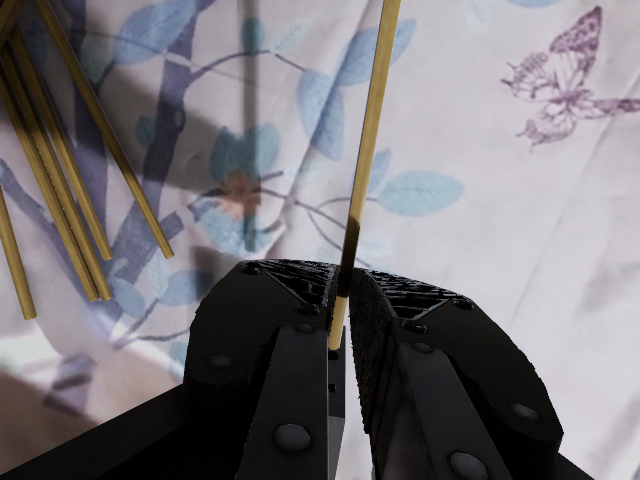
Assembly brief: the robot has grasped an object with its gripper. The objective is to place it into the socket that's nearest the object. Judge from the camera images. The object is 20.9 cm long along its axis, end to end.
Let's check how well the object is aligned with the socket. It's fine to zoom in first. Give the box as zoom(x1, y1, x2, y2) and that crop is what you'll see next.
zoom(290, 290, 390, 390)
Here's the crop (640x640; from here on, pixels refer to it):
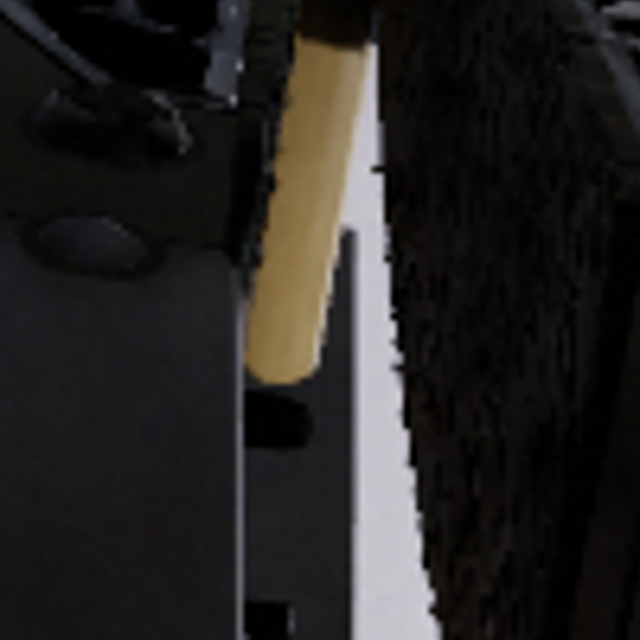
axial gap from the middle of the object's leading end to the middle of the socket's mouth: 6.4 mm
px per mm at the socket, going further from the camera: 9.2
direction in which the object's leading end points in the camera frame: [-0.15, 0.97, 0.21]
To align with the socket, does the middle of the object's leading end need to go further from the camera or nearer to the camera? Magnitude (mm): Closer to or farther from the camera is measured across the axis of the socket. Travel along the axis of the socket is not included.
3.3 mm further
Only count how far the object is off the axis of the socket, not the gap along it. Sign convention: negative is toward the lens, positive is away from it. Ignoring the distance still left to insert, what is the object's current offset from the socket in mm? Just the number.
-3.3
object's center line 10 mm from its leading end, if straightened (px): (294, 233)
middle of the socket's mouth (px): (266, 420)
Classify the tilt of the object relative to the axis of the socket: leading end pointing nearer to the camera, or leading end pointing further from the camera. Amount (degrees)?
6° nearer
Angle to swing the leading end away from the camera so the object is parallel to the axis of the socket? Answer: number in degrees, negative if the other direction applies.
6
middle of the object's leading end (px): (274, 368)
